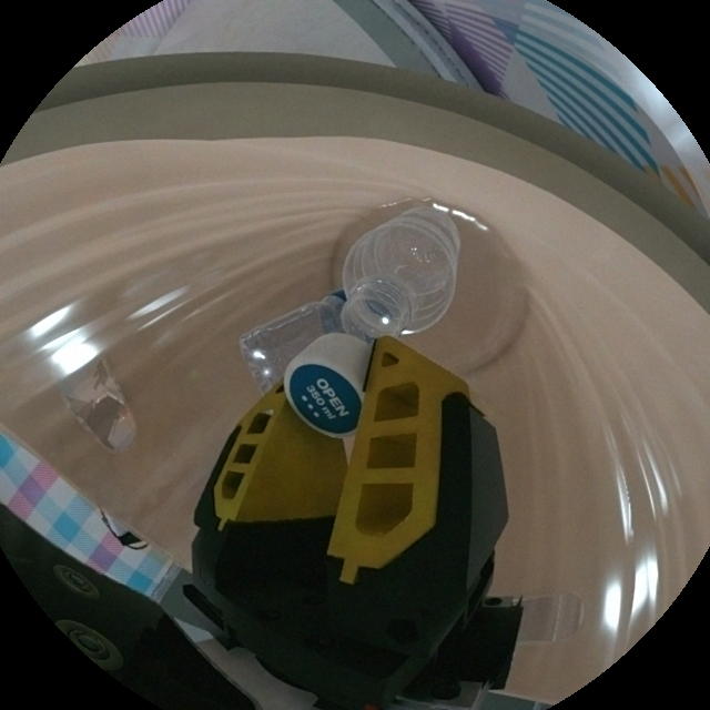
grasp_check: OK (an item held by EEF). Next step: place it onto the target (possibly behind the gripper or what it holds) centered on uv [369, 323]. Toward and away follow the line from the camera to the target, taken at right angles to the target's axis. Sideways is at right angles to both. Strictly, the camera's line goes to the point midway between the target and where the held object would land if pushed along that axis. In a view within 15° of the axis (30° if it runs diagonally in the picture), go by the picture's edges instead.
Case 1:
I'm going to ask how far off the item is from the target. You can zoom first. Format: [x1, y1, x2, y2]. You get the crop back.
[260, 240, 470, 450]
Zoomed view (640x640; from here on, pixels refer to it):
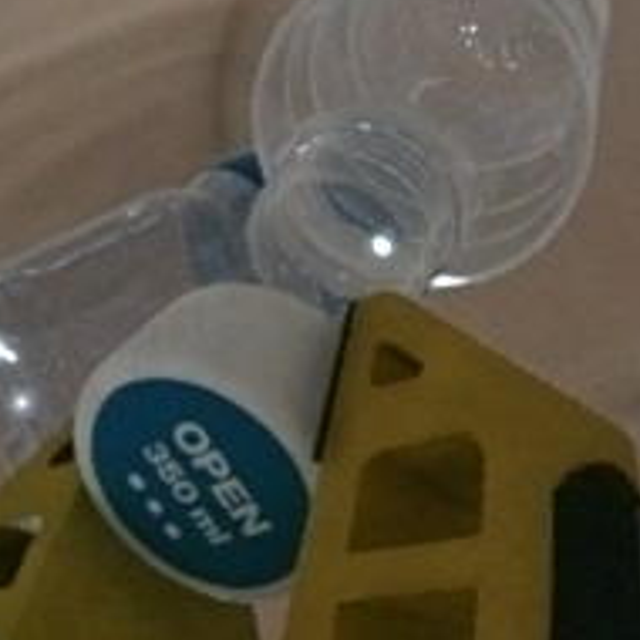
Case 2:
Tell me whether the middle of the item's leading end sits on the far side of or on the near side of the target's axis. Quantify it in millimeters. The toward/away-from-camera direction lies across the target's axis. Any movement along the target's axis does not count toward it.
far side, 1 mm
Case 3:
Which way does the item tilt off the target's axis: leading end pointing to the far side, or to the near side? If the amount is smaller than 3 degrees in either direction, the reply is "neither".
far side
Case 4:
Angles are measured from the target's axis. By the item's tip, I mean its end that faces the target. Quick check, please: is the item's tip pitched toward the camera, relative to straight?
No
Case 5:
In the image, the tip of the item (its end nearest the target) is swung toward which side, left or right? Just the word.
right
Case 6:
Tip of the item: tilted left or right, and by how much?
Right by 6°
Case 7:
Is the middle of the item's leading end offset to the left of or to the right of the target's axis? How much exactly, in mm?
right, 3 mm
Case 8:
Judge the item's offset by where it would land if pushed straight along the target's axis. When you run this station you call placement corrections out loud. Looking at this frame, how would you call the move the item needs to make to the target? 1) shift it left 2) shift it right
1
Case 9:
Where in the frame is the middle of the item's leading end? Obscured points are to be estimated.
(261, 413)
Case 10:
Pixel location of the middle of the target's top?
(332, 255)
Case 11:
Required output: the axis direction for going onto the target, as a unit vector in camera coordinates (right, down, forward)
[0.37, -0.57, 0.74]
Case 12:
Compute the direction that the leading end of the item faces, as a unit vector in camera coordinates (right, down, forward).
[0.40, -0.44, 0.80]
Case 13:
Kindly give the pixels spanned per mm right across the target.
7.4
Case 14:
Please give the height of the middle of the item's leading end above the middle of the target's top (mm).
31 mm
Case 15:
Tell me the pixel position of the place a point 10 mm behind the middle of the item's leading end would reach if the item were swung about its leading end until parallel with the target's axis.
(223, 475)
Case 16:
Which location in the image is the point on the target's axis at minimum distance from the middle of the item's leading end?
(239, 394)
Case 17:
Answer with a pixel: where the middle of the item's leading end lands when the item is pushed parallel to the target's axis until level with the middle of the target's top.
(350, 270)
